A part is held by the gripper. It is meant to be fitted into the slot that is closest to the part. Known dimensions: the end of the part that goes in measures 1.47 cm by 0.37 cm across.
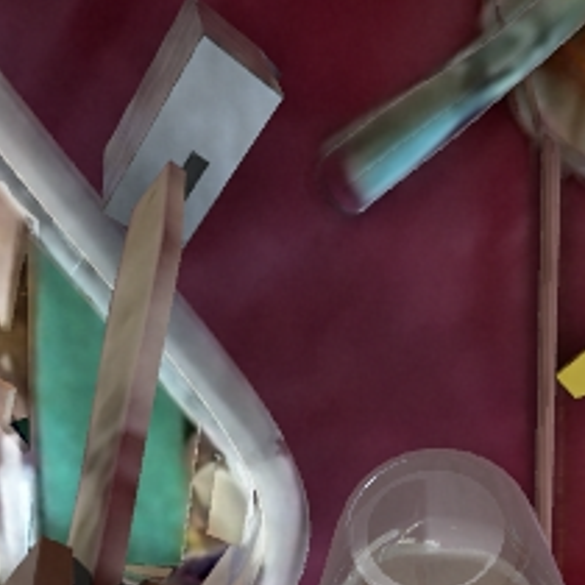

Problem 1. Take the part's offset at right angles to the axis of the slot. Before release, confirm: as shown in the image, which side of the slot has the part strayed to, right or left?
Left
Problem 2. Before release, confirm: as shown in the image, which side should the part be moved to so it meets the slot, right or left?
Right
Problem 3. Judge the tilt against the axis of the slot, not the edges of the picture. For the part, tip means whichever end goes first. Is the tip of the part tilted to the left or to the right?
The tip is tilted to the right.
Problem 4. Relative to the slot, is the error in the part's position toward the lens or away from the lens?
Toward the lens
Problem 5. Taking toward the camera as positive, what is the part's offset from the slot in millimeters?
5 mm
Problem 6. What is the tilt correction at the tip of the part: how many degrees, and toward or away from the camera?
10° away from the camera
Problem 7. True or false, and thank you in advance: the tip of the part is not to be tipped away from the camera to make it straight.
False
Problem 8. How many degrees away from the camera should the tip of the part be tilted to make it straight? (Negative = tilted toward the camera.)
10°
